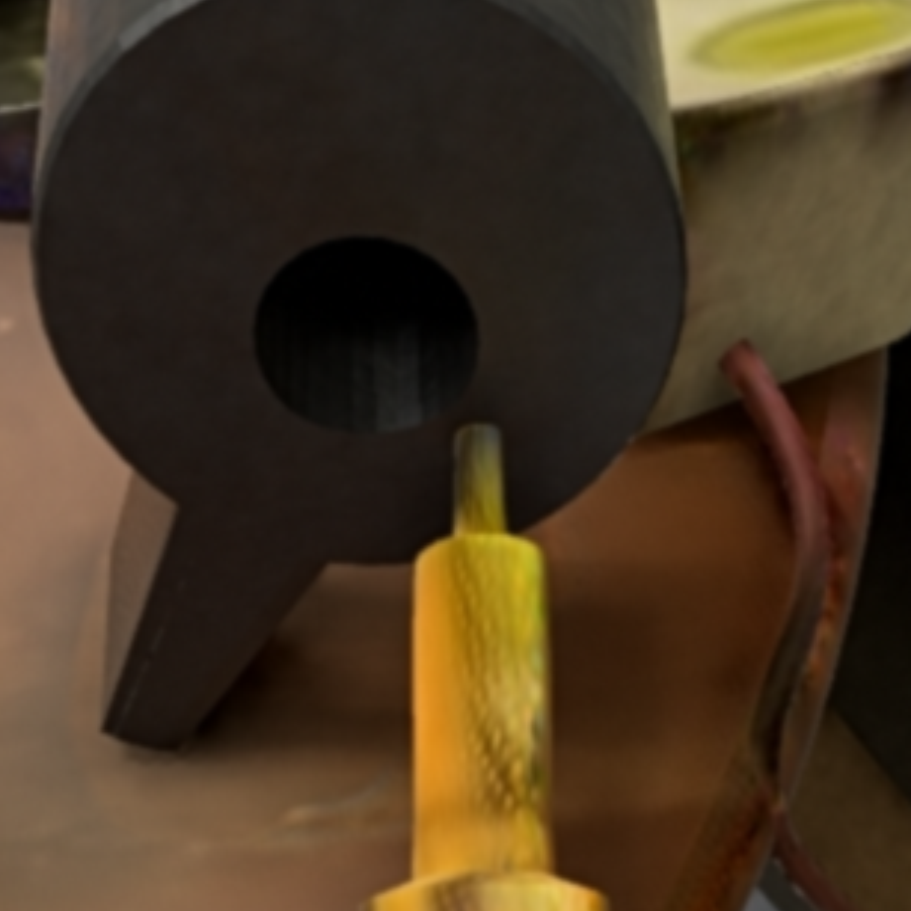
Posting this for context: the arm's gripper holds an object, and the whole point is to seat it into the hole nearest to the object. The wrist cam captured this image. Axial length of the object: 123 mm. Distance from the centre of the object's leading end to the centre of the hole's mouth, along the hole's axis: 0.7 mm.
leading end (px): (479, 438)
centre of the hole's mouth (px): (367, 348)
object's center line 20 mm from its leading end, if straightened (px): (489, 639)
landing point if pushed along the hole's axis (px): (478, 431)
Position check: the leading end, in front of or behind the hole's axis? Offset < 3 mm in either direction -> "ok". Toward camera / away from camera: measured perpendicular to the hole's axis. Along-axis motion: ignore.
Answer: behind
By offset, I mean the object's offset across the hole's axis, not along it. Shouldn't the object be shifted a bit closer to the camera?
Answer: Yes
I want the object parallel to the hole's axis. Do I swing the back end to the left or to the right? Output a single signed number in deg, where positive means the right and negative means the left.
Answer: 1
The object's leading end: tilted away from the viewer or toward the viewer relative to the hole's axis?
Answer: toward
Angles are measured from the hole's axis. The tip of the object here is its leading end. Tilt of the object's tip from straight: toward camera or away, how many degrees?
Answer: Toward, 14°
